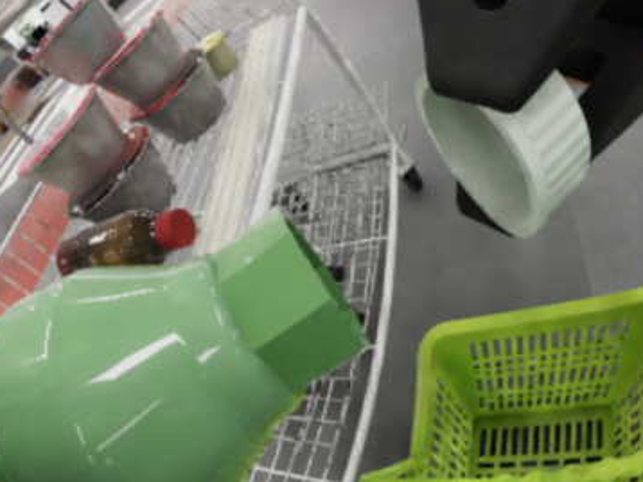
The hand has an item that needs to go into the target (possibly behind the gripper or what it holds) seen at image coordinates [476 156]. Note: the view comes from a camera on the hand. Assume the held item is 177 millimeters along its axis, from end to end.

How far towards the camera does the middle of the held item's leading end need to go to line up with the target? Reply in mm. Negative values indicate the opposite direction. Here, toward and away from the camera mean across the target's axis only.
-7

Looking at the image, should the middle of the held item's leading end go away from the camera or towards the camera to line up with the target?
Away

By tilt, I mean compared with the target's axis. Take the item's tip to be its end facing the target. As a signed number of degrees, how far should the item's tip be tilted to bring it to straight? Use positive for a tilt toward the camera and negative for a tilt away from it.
-2°

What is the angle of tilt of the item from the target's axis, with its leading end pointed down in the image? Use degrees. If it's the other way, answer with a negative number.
0
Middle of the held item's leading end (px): (326, 277)
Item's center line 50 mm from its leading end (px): (104, 419)
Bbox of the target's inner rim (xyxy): [423, 84, 532, 226]
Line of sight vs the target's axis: 68°
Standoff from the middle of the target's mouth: 34 mm
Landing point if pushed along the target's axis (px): (487, 145)
